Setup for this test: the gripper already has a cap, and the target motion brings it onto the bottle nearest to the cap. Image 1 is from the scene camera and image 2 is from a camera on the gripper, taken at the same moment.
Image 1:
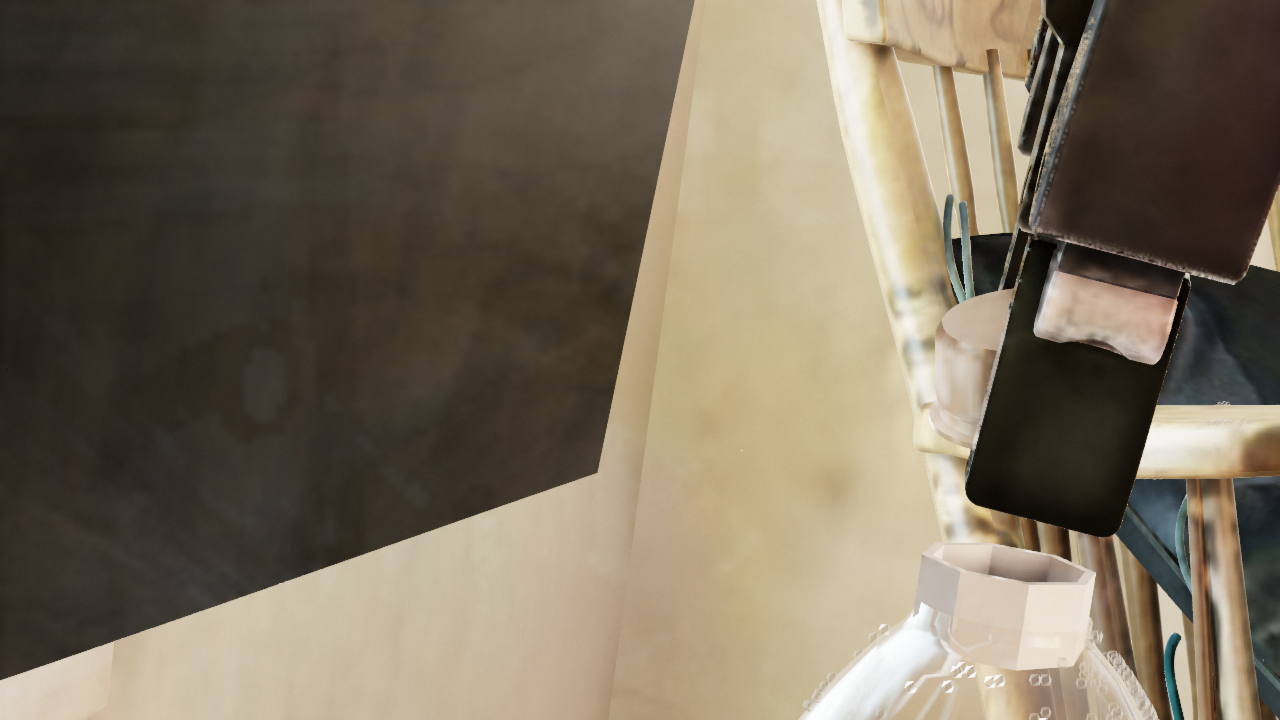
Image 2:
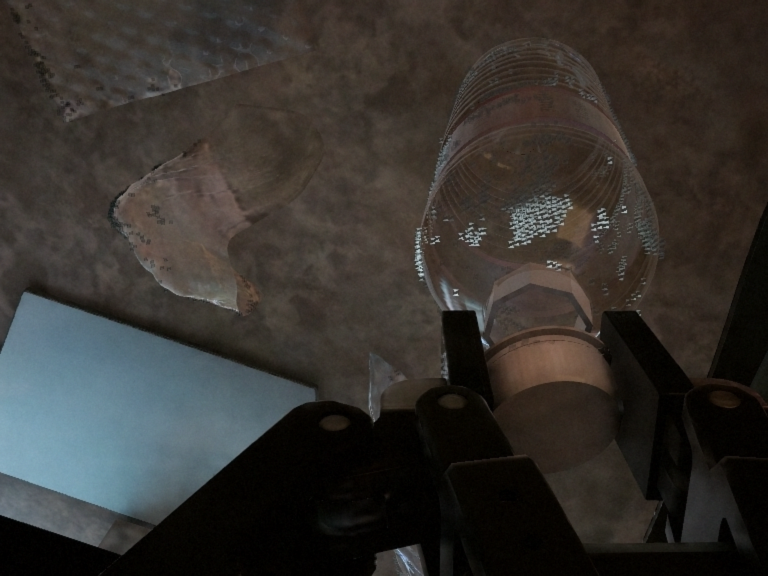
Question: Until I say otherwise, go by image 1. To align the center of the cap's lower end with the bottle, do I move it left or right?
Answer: left
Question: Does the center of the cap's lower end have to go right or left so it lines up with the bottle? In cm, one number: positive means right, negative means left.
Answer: -0.1
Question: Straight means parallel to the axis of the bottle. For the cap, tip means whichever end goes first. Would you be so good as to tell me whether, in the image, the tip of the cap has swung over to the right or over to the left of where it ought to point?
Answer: It has swung 10° over to the right.
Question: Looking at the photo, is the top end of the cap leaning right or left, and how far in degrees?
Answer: Left, 10°
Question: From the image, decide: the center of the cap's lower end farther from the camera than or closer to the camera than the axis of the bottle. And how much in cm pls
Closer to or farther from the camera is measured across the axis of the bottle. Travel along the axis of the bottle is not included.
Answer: 0.0 cm
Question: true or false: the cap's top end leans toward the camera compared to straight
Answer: true
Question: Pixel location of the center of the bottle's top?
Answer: (1009, 563)
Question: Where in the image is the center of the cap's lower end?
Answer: (1038, 416)
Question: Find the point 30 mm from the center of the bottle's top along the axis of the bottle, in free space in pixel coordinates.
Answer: (1041, 353)
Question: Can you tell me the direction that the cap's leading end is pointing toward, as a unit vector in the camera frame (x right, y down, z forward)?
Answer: [0.08, 0.94, 0.34]
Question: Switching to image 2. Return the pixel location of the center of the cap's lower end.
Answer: (539, 379)
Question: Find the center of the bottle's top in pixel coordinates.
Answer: (536, 331)
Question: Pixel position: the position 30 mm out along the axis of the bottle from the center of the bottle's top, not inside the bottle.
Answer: (538, 407)
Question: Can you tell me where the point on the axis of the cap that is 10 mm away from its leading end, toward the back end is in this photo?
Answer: (550, 415)
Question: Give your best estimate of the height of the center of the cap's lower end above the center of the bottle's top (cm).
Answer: 2.1
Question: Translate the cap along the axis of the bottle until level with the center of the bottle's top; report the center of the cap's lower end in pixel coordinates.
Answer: (538, 328)
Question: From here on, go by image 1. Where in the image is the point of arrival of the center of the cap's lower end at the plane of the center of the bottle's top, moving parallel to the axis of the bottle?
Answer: (1015, 564)
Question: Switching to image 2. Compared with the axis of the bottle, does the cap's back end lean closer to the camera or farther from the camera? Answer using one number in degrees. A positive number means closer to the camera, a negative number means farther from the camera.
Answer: -12
